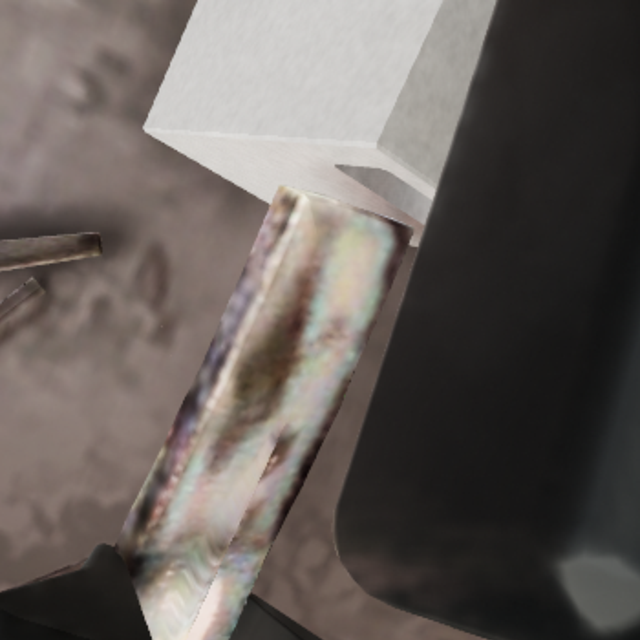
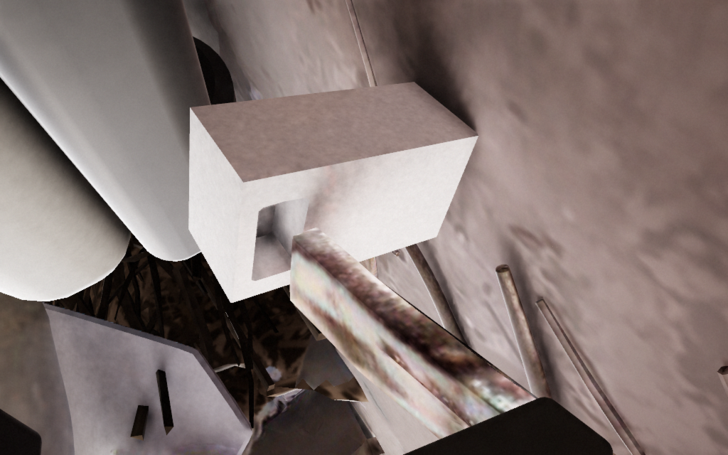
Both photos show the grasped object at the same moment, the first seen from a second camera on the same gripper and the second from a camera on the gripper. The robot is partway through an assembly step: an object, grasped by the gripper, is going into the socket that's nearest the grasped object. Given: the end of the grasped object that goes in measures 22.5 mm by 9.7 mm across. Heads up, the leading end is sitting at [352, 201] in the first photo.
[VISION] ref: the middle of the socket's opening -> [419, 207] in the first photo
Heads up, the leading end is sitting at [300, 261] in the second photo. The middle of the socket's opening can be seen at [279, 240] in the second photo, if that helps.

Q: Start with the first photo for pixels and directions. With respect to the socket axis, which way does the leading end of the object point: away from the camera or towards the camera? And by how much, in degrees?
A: towards, 11°
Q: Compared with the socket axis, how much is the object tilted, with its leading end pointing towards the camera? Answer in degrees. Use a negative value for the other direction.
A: 11
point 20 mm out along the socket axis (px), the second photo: [316, 293]
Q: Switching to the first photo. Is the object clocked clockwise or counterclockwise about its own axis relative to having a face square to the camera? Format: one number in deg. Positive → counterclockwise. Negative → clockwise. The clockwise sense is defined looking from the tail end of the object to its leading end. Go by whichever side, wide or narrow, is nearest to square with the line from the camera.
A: -35
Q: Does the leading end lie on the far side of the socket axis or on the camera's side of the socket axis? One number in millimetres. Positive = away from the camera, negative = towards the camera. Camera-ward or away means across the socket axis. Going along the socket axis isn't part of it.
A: 0.4
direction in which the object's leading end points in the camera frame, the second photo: [-0.68, -0.50, 0.54]
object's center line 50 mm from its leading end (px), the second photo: [436, 378]
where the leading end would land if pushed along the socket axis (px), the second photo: [295, 254]
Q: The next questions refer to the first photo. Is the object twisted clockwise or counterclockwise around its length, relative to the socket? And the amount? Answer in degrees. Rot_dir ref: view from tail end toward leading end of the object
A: clockwise, 1°
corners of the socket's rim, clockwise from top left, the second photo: [259, 207], [310, 195], [296, 268], [250, 282]
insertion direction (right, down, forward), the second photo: [-0.54, -0.64, 0.55]
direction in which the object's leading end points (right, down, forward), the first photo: [0.37, -0.87, -0.31]
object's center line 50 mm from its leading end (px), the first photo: [228, 484]
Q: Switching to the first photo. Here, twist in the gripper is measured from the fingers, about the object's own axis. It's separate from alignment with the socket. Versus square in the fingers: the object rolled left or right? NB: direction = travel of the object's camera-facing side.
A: right
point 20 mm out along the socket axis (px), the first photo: [360, 329]
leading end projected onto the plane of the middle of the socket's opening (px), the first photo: [361, 182]
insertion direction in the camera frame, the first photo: [0.42, -0.90, -0.12]
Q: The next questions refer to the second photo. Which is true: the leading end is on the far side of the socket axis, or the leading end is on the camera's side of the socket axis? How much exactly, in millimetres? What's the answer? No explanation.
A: far side, 9.4 mm
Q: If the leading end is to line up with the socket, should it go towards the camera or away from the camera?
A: towards
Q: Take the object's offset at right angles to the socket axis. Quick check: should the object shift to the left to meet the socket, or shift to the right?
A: It should shift to the left.
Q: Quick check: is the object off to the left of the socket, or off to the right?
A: It's off to the right.
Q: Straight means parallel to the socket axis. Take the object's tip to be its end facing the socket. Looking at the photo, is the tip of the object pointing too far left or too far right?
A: It's pointing too far left.
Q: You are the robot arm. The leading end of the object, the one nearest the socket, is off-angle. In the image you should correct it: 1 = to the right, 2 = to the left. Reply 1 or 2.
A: 1
